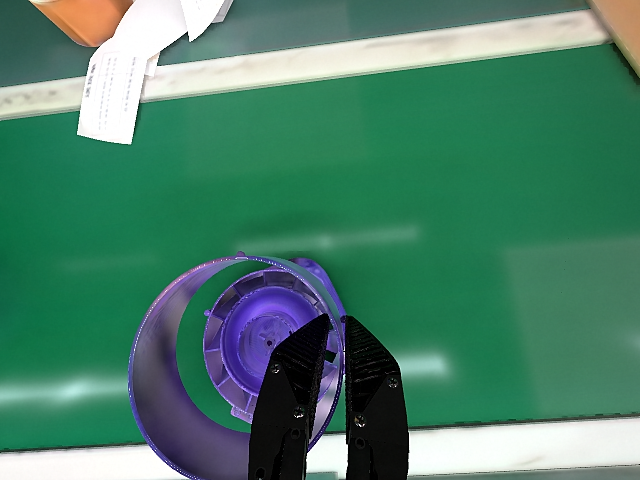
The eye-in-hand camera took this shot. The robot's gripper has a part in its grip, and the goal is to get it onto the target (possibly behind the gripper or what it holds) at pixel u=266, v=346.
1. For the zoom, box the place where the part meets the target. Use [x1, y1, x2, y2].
[120, 180, 420, 480]
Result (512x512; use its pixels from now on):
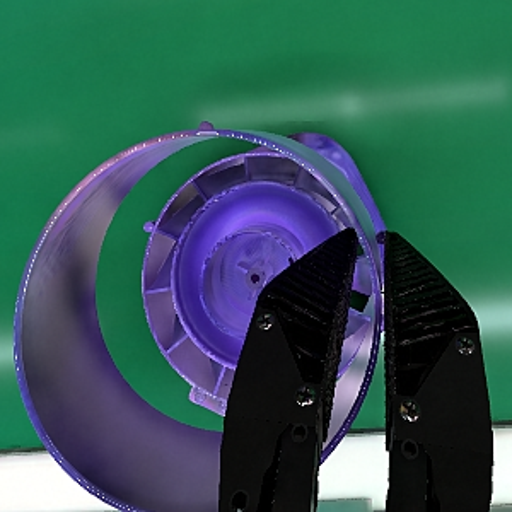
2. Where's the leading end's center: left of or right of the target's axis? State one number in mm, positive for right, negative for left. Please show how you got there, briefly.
Leading end at [236, 274], target at [249, 283]
Gap along the axis ≈ 17.1 mm
Pushed straight on, it lands at [247, 265]
Its miss has a component of 2.5 px left
Scale that way ≈ 2.07 px/mm
Offset = 2.5 / 2.07 = 1.2 mm
So: -1.2
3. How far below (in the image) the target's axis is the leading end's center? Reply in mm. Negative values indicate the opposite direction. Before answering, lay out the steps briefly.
Leading end at [236, 274], target at [249, 283]
Gap along the axis ≈ 17.1 mm
Pushed straight on, it lands at [247, 265]
Its miss has a component of 18.0 px up in the image
Scale that way ≈ 2.22 px/mm
Offset = 18.0 / 2.22 = 8.1 mm
So: -8.1
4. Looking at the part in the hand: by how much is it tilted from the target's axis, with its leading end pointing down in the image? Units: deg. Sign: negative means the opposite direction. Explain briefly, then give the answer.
Leading end at [236, 274]
30 mm back along its center line: [216, 294]
If it were straight, that would be at [210, 295]
The difference has a component of 0.6 px up in the image
At about 2.91 px/mm, that's 0.6 / 2.91 = 0.2 mm
Its rear end leans asin(0.2 / 30) = 0° that way
So: 0
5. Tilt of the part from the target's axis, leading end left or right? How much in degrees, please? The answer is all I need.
4° left
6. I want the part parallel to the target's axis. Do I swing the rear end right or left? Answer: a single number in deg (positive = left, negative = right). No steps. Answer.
4
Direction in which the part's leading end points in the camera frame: [0.00, 0.17, 0.99]
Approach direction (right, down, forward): [0.06, 0.16, 0.98]
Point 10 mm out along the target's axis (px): [243, 289]
